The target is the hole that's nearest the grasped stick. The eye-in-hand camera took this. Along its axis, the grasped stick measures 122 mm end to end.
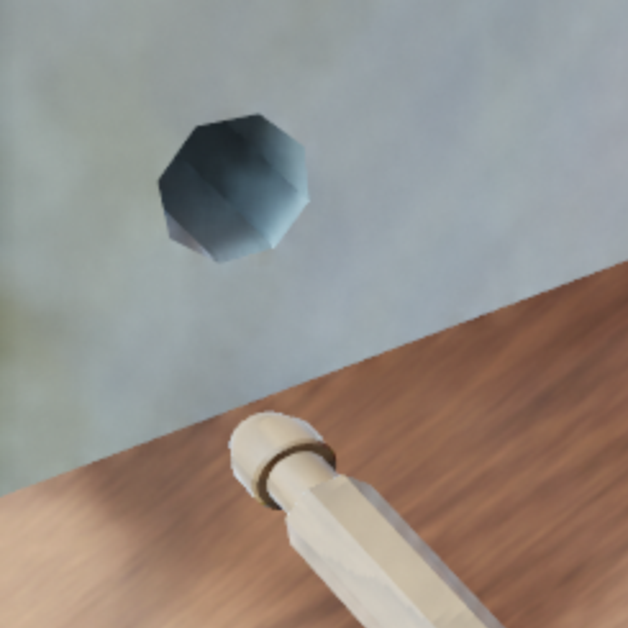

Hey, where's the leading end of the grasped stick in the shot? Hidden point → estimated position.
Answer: [260, 436]
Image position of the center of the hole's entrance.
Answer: [238, 191]
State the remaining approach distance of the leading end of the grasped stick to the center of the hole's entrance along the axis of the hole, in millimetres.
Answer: 17.1 mm
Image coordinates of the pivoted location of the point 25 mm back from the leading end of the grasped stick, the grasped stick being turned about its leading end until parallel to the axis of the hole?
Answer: [438, 618]
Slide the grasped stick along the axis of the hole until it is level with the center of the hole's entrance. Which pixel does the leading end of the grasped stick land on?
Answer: [146, 320]
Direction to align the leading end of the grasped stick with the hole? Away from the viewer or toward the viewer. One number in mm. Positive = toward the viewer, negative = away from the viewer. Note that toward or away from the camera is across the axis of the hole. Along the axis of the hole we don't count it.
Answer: 4.3
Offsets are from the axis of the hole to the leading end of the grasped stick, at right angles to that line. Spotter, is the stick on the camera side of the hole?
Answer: No
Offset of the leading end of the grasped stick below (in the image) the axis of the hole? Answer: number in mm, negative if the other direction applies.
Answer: 14.5
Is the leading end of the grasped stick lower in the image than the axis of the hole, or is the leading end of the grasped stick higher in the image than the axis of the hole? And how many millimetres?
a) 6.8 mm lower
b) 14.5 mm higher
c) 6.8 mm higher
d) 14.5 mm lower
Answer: d
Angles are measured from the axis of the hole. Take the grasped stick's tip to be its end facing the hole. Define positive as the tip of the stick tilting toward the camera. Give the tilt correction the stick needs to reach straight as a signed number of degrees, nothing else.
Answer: 6
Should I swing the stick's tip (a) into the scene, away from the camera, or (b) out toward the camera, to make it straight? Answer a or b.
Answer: b
